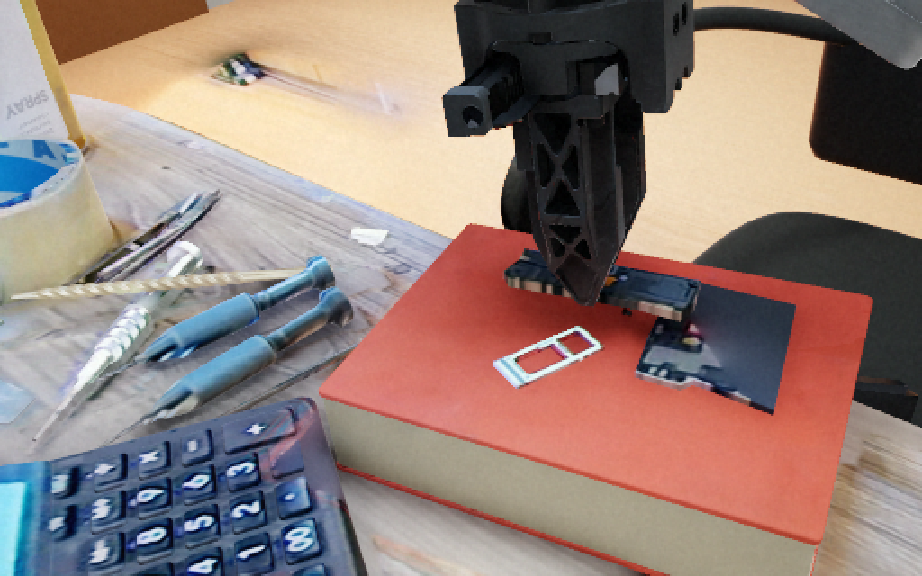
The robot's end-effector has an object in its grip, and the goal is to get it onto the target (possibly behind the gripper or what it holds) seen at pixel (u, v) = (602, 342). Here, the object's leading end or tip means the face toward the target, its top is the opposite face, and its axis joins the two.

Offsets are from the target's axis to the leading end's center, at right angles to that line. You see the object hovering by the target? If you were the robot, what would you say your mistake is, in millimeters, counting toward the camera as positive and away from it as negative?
-13.1 mm
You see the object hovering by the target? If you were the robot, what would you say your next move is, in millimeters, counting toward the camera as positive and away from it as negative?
+13.1 mm
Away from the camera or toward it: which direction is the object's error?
Away from the camera.
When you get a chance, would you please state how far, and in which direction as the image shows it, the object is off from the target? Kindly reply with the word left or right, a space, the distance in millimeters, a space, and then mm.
left 1.2 mm
